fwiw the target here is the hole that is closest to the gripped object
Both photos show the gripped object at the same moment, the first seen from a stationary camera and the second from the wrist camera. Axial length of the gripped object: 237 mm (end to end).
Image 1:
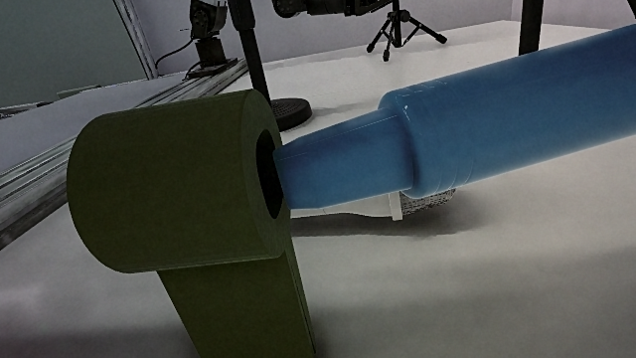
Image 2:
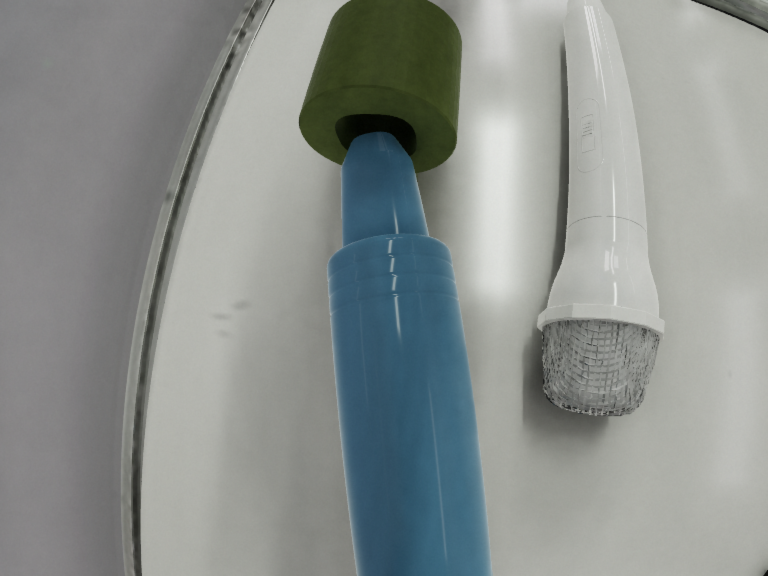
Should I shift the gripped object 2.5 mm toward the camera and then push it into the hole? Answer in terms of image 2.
No. Swing the gripped object's tail end 13.3° left and 6.2° away from the camera, pivoting on its leading end. Then make that move, and guide it straight in.
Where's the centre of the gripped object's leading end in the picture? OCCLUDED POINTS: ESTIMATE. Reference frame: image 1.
[280, 180]
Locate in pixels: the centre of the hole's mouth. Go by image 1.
[271, 173]
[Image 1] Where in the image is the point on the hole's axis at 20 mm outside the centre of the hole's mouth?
[341, 163]
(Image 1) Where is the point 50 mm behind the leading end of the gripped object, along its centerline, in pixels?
[442, 134]
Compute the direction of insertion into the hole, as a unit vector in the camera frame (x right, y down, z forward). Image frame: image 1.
[-0.98, 0.13, 0.12]
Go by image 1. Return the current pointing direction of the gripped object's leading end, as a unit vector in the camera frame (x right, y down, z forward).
[-0.96, 0.27, -0.09]
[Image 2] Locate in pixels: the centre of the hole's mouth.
[376, 138]
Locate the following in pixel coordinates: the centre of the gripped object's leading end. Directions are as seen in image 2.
[375, 148]
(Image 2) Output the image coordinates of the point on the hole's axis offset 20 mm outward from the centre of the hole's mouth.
[365, 198]
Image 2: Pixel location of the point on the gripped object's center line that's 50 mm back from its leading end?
[394, 312]
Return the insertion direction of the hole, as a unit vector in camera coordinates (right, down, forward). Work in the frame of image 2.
[0.14, -0.97, 0.20]
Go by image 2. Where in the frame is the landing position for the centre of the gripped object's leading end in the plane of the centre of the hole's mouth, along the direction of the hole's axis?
[376, 142]
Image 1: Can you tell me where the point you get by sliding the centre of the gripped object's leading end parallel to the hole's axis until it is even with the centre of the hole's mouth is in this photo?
[272, 181]
